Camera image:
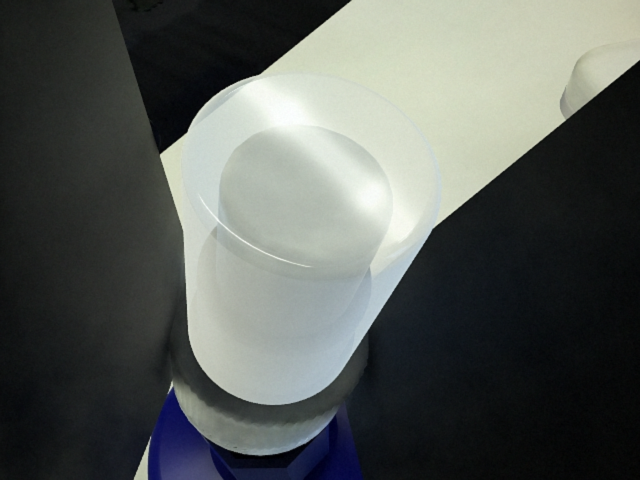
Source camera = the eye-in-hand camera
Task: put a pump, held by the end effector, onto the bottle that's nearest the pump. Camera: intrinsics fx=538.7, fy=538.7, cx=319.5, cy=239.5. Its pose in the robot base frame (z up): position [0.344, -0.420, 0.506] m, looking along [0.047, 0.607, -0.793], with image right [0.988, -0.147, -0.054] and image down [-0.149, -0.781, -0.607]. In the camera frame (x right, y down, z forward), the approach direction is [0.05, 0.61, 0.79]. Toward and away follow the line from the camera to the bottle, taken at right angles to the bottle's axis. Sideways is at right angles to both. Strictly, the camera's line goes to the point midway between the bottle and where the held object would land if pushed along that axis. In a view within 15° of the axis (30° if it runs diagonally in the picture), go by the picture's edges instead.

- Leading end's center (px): (262, 362)
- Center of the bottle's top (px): (262, 402)
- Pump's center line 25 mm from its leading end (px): (280, 293)
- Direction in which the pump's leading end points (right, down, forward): [-0.18, 0.52, 0.83]
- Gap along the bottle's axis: 7 mm
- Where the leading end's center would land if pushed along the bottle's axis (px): (268, 380)

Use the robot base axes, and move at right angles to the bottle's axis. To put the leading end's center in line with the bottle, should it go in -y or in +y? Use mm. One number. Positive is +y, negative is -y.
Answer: -4

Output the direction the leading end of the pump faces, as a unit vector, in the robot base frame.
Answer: [-0.22, 0.13, -0.97]

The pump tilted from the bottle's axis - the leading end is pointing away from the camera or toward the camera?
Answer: Away

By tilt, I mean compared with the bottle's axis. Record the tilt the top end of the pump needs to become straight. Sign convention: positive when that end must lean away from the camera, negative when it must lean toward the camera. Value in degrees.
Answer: 10°

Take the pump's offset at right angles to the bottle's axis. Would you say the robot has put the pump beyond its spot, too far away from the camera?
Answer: Yes

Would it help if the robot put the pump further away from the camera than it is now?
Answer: No

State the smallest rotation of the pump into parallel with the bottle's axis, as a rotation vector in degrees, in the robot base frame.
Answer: [-7, -12, 0]

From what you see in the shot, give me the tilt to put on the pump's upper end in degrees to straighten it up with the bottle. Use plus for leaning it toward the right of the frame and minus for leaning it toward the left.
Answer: -10°

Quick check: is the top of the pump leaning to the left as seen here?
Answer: No.

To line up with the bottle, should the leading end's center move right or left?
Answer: Left

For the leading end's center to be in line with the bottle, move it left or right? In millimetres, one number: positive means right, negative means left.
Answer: -2
